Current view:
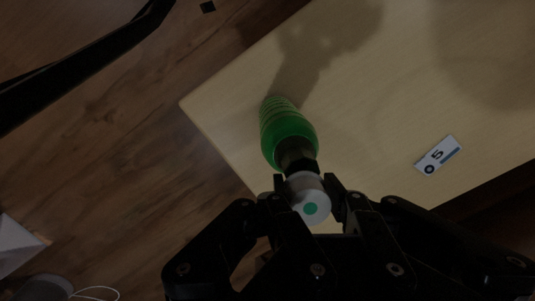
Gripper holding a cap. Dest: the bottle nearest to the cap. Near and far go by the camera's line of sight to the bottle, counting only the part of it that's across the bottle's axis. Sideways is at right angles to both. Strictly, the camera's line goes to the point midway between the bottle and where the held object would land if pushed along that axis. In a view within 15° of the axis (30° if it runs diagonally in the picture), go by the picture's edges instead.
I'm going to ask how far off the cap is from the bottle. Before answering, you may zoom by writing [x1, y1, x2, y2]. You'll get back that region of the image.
[240, 120, 340, 220]
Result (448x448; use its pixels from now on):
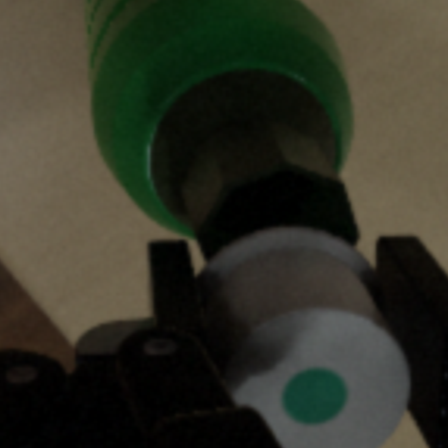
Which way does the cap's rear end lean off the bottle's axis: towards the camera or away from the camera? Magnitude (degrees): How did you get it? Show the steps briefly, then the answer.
If it were straight, the cap would be seen about 37° from end-on
It's seen about 32° from end-on
Its rear end leans 37 - 32 = 5° towards the camera, so its leading end points away from the camera
So: Towards, 5°
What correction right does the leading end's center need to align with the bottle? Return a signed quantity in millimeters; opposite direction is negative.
4.9
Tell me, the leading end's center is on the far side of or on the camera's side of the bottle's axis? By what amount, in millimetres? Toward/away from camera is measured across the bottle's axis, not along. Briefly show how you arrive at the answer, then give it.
Leading end at [282, 318], bottle at [278, 237]
Gap along the axis ≈ 5.6 mm
Pushed straight on, it lands at [275, 300]
Its miss has a component of 58.1 px away from the camera
Scale that way ≈ 4.72 px/mm
Offset = 58.1 / 4.72 = 12.3 mm
So: Far side, 12.3 mm
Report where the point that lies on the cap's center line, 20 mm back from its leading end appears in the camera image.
[310, 383]
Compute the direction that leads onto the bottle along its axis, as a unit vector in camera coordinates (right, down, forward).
[-0.06, -0.39, 0.92]
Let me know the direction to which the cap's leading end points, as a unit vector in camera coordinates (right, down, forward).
[-0.05, -0.32, 0.95]
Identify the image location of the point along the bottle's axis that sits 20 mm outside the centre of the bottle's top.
[306, 299]
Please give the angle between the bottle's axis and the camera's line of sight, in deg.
32°
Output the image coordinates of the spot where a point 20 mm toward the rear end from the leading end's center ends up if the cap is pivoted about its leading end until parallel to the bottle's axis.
[311, 391]
